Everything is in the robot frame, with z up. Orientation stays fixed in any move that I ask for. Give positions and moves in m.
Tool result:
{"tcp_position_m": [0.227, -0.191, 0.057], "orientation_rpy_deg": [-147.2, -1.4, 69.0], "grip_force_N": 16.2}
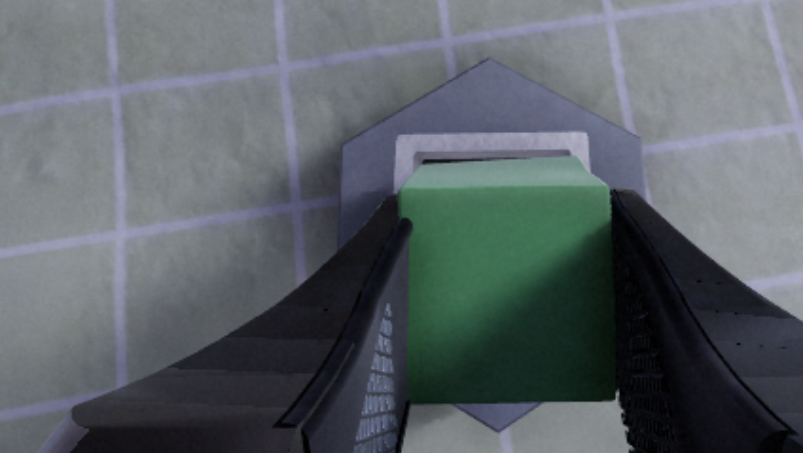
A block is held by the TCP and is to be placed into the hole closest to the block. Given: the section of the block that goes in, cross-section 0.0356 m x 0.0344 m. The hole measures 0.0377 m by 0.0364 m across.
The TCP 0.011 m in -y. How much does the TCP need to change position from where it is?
[0.000, -0.011, 0.000]

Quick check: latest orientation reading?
[-147.2, -1.4, 69.0]
